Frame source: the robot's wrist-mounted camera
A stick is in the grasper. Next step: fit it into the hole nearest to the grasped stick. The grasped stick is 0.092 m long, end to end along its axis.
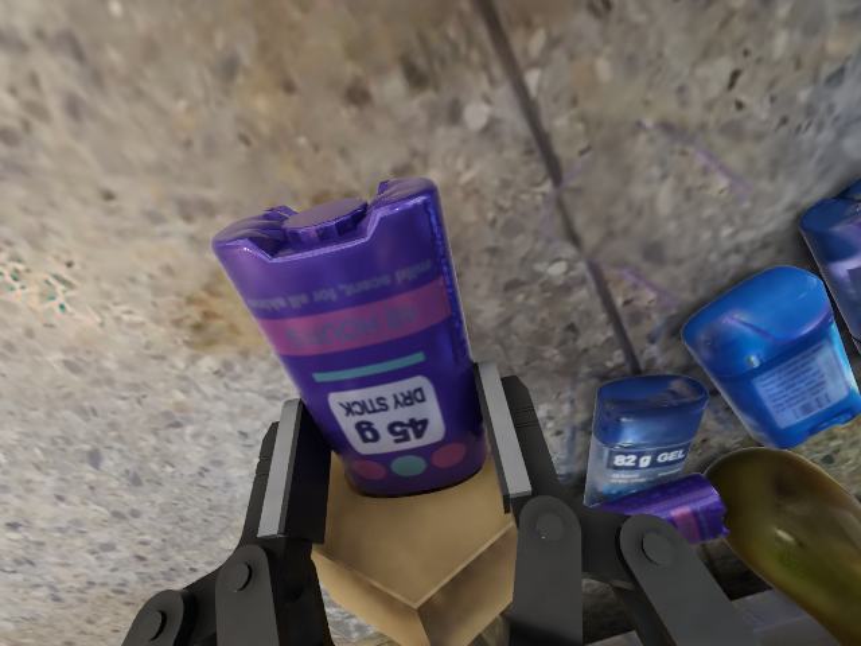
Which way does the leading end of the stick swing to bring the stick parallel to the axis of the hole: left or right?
left
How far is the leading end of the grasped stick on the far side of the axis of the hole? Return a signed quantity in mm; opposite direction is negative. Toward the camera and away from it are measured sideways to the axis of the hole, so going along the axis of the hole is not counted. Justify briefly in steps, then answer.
Leading end at (418, 454), hole at (414, 459)
Gap along the axis ≈ 4.0 mm
Pushed straight in, it lands at (420, 461)
Its miss has a component of 3.5 px toward the camera
Scale that way ≈ 2.17 px/mm
Offset = 3.5 / 2.17 = 1.6 mm
Answer: -1.6
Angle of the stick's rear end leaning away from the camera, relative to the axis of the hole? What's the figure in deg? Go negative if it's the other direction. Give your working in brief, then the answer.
If it were straight, the stick would be seen about 41° from end-on
It's seen about 36° from end-on
Its rear end leans 41 - 36 = 5° toward the camera, so its leading end points away from the camera
Answer: -5
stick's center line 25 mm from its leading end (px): (400, 409)
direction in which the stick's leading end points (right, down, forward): [0.21, 0.80, 0.56]
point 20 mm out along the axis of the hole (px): (403, 421)
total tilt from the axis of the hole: 6°
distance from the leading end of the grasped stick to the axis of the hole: 2.6 mm
